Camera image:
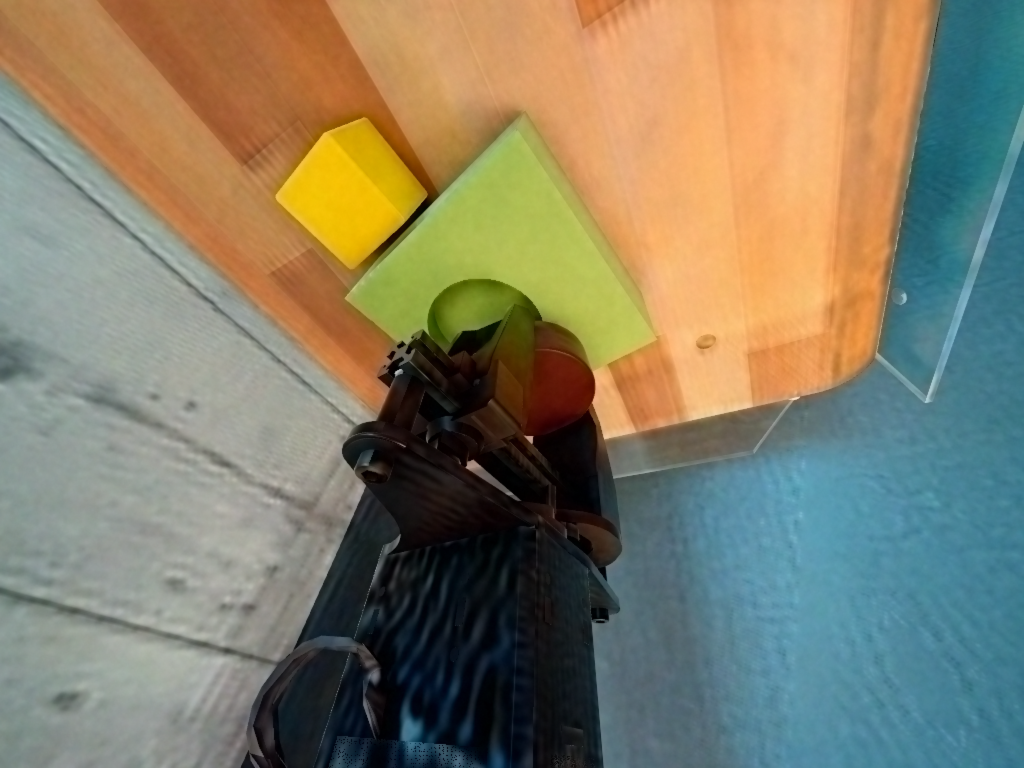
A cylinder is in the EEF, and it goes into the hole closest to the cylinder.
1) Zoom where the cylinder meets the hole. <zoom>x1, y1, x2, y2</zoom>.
<zoom>360, 130, 740, 510</zoom>
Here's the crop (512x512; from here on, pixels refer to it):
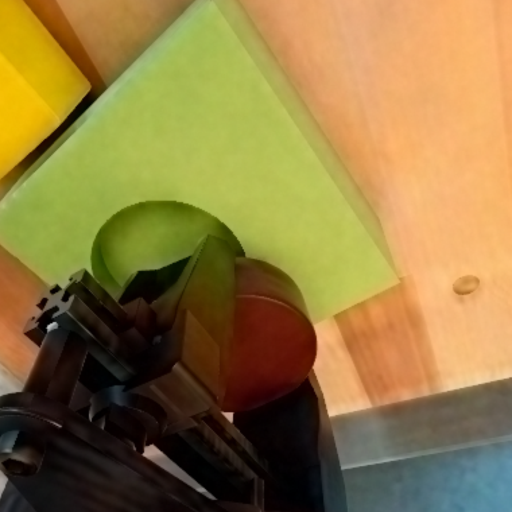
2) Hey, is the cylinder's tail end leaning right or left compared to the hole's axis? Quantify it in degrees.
8° right
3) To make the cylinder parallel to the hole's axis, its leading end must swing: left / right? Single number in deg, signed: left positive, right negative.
-8
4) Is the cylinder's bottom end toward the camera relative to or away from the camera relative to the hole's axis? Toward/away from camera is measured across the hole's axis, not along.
away
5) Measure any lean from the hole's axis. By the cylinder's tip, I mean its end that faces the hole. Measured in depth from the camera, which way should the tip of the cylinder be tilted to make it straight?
Toward the camera
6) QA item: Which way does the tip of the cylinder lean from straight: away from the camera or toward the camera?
The tip leans 4° away from the camera.
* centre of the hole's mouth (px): (169, 273)
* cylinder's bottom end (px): (231, 319)
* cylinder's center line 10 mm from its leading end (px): (234, 343)
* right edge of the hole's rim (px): (247, 286)
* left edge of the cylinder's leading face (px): (156, 313)
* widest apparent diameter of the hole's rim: 160 px
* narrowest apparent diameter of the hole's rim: 129 px
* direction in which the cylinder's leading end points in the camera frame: [-0.05, -0.65, 0.76]
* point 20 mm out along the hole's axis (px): (157, 323)
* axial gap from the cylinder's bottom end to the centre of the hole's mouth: 3 mm
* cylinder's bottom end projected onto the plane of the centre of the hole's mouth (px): (231, 313)
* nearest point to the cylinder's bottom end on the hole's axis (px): (167, 279)
